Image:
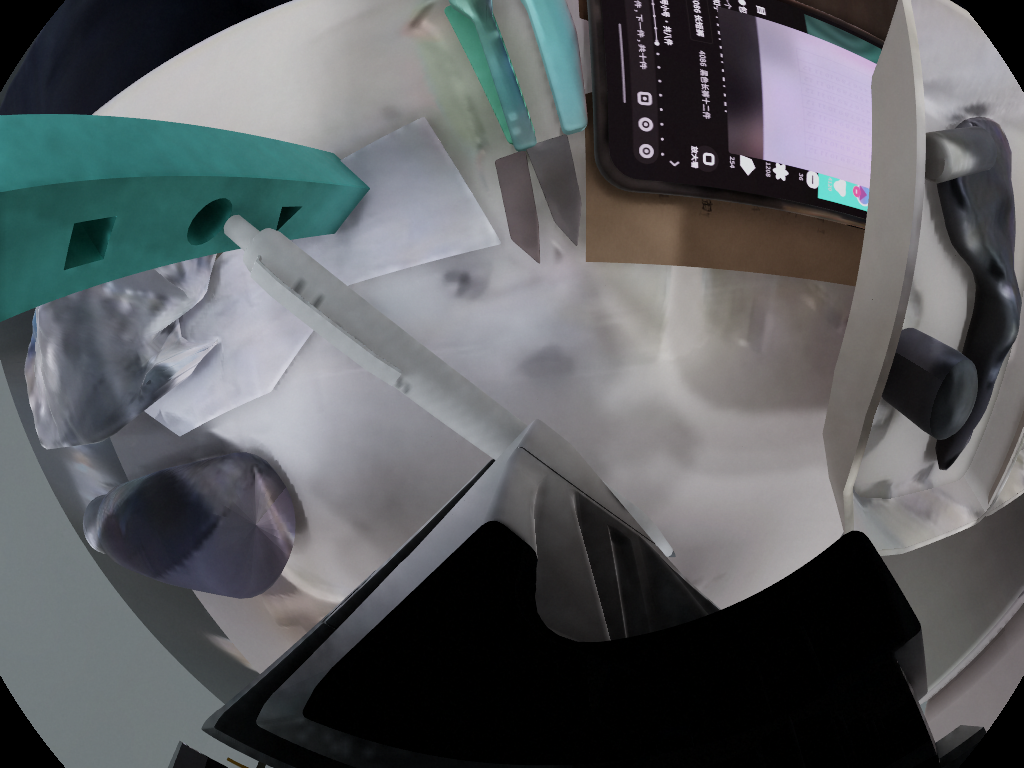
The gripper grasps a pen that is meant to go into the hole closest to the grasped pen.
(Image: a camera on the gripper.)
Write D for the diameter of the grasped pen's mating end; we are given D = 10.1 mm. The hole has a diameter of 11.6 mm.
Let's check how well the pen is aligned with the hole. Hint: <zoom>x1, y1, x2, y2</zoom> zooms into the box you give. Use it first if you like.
<zoom>120, 150, 360, 390</zoom>
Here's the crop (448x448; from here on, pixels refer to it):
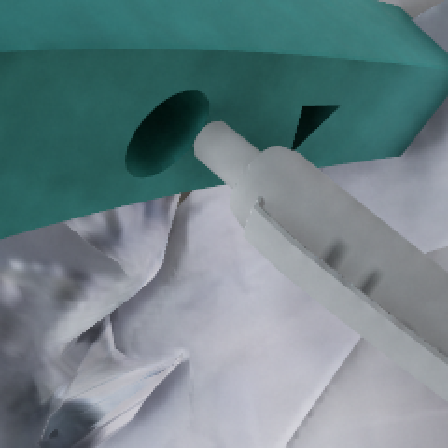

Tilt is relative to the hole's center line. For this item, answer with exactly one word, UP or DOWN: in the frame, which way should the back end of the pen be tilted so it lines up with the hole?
DOWN

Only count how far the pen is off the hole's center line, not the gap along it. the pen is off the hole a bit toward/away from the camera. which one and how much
away, 6 mm

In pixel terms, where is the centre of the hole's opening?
[167, 134]

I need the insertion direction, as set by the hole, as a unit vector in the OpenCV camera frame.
[-0.70, -0.67, -0.24]

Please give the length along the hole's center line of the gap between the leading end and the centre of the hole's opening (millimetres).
1 mm

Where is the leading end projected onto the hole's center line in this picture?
[171, 138]

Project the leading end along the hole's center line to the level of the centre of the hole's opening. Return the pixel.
[203, 133]
